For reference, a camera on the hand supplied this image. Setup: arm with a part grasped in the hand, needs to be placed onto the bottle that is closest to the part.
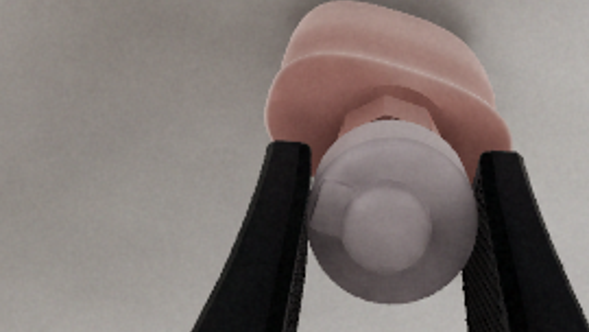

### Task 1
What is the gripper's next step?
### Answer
Swing the part's back end 3.4° away from the camera, pivoting on its leading end. Move the part 3.1 mm towards the camera. Then guide it straight on.
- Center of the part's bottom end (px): (390, 194)
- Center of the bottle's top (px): (390, 174)
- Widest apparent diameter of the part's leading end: 156 px
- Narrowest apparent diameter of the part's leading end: 151 px
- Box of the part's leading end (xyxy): [312, 118, 468, 269]
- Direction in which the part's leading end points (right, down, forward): [0.01, -0.11, 0.99]
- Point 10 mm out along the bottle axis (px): (390, 196)
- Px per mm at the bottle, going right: 6.1
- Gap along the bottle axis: 1.0 mm
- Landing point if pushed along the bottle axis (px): (390, 192)
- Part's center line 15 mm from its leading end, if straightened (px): (391, 231)
